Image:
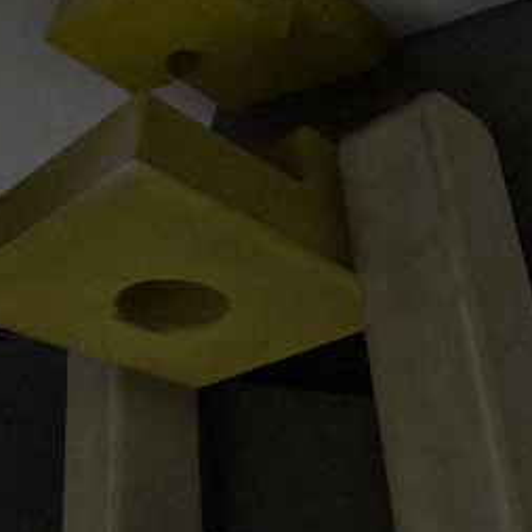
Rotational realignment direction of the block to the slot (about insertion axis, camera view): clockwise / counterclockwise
clockwise

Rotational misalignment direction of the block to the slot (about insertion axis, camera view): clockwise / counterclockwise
counterclockwise

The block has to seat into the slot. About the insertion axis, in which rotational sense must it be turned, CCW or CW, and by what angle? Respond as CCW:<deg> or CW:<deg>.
CW:17

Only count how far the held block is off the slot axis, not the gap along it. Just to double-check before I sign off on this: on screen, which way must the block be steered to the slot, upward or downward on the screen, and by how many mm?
Downward, 3 mm

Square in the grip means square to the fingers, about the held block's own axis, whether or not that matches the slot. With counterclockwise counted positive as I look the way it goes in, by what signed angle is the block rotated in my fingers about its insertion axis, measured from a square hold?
2°
